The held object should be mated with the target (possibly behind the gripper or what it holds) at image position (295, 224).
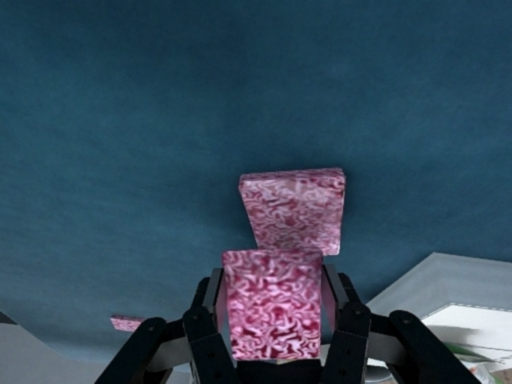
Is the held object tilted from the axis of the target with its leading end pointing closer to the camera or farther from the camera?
farther

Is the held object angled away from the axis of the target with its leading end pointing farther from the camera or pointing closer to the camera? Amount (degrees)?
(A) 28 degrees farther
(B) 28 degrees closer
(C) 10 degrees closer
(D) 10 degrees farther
A

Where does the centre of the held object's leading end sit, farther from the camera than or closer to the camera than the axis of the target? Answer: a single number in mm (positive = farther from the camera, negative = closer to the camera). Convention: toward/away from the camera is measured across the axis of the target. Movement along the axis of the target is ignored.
28.8

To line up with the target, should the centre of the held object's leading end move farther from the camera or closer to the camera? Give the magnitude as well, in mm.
closer, 28.8 mm

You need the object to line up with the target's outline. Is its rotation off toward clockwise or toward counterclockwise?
It's off toward clockwise.

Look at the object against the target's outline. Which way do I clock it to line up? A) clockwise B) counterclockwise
B

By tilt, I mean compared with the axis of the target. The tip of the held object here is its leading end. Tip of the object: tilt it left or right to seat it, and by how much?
Right by 4°

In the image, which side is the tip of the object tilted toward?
Left
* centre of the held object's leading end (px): (275, 306)
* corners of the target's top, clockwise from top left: (236, 181), (347, 174), (339, 256), (260, 257)
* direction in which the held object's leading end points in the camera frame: [0.01, -0.39, 0.92]
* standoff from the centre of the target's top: 43.2 mm
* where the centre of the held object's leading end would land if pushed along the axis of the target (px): (276, 246)
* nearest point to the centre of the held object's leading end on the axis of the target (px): (297, 290)
